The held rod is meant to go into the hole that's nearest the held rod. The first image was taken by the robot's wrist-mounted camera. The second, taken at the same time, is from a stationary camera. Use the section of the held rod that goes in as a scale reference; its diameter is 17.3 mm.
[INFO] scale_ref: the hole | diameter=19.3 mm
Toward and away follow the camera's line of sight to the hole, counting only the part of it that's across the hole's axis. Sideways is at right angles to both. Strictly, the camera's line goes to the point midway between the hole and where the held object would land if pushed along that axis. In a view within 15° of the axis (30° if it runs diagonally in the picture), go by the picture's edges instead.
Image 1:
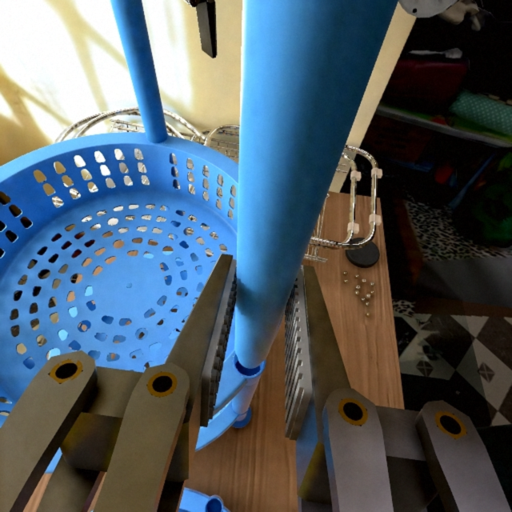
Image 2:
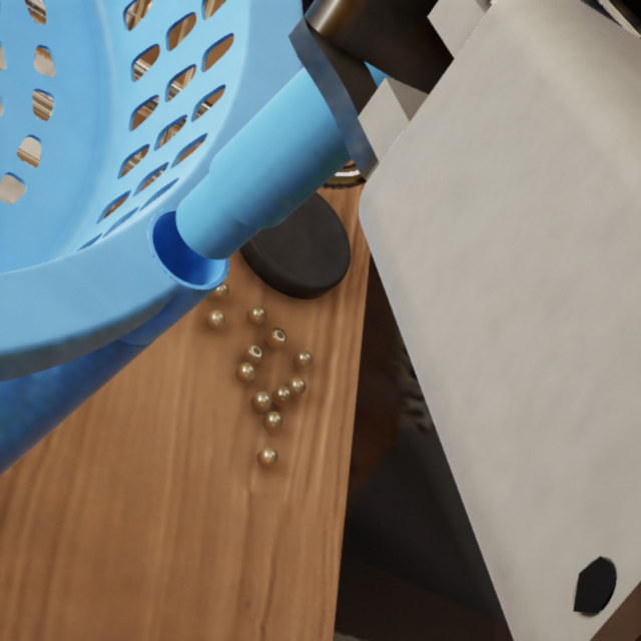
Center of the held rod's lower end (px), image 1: (250, 355)
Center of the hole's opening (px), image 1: (249, 360)
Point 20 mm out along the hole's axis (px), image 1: (250, 352)
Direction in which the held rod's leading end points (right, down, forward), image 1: [-0.06, 0.53, 0.85]
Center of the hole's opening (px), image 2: (189, 247)
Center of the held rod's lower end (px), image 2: (206, 229)
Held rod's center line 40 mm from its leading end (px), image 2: (302, 138)
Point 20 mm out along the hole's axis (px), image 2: (235, 205)
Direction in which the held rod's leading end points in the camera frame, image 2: [-0.57, 0.46, 0.68]
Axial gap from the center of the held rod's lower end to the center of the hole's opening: 6.3 mm
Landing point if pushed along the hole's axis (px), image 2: (192, 242)
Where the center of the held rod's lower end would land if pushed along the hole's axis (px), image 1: (250, 357)

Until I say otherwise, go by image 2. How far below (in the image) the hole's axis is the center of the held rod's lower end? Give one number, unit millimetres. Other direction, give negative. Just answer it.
-0.5

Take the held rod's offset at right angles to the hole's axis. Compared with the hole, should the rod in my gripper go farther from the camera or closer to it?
It should go closer to the camera.

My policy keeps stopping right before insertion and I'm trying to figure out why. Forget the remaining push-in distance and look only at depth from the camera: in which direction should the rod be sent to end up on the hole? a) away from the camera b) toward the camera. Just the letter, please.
b

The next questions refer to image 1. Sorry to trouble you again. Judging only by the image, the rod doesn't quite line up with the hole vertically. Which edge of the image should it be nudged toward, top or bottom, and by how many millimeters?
Bottom, 1.9 mm

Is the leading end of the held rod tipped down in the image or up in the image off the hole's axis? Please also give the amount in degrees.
0 deg

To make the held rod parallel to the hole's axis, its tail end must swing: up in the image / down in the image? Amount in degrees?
0 deg
